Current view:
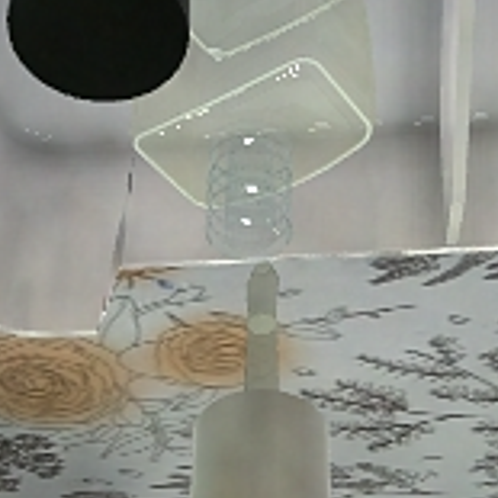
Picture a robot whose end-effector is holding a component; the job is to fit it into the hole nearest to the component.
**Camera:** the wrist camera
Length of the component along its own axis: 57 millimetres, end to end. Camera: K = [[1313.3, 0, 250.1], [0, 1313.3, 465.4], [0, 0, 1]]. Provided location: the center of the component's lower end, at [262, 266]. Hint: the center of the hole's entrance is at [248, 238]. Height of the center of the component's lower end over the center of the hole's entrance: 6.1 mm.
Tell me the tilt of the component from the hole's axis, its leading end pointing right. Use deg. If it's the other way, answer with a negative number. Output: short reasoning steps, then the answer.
Leading end at [262, 266]
30 mm back along its center line: [260, 452]
If it were straight, that would be at [257, 475]
The difference has a component of 2.1 px right
At about 8.69 px/mm, that's 2.1 / 8.69 = 0.2 mm
Its back end leans asin(0.2 / 30) = 0° that way
Answer: 0
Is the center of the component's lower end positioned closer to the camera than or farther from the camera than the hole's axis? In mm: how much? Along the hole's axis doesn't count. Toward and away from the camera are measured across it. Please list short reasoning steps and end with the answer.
Leading end at [262, 266], hole at [248, 238]
Gap along the axis ≈ 6.1 mm
Pushed straight in, it lands at [263, 228]
Its miss has a component of 10.0 px closer to the camera
Scale that way ≈ 4.81 px/mm
Offset = 10.0 / 4.81 = 2.1 mm
Answer: 2.1 mm closer
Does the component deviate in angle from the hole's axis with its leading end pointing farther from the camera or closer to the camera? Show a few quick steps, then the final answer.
Leading end at [262, 266]
30 mm back along its center line: [260, 452]
If it were straight, that would be at [257, 475]
The difference has a component of 20.1 px closer to the camera
At about 4.1 px/mm, that's 20.1 / 4.1 = 4.9 mm
Its back end leans asin(4.9 / 30) = 9° that way, so its leading end points farther from the camera
Answer: farther
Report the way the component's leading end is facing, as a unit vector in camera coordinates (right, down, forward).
[0.01, -0.79, 0.61]
